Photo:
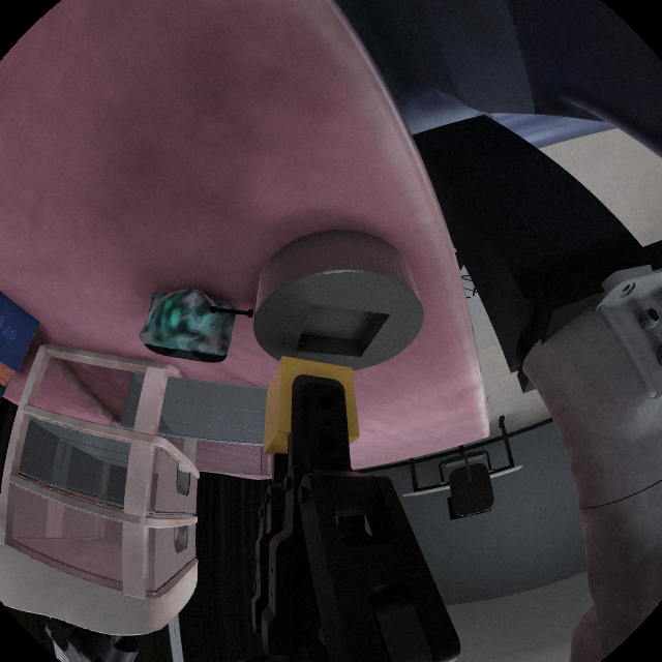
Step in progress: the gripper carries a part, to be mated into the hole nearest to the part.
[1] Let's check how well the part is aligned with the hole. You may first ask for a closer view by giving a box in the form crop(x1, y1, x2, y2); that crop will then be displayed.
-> crop(150, 170, 440, 460)
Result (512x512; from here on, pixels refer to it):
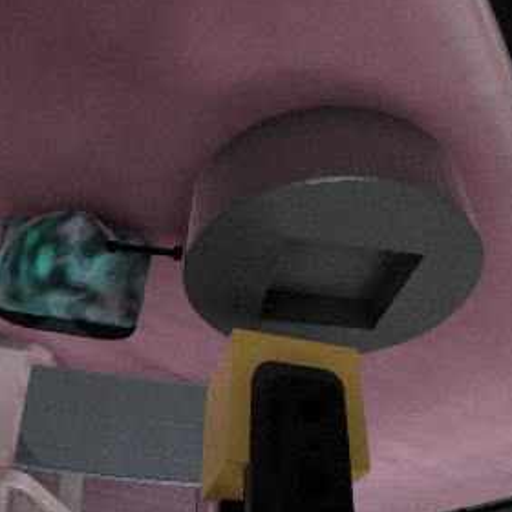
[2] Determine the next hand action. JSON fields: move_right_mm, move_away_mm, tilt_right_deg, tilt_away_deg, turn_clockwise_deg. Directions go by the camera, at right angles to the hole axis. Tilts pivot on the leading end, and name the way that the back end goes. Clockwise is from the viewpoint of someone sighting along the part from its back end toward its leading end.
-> {"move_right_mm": 17.4, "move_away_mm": -5.6, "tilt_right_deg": 0, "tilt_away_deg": 4, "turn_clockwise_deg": -6}
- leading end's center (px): (277,371)
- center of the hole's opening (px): (335,289)
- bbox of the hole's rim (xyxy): [257, 235, 424, 329]
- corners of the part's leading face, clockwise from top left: (233,327), (358,348), (311,405), (206,391)
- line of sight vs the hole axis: 55 degrees
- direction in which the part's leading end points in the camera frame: [-0.05, -0.77, 0.64]
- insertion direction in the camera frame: [-0.06, -0.81, 0.58]
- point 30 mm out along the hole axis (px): (344,386)
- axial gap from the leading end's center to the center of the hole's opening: 22.2 mm
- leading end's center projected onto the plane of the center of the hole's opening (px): (275,303)
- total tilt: 4 degrees
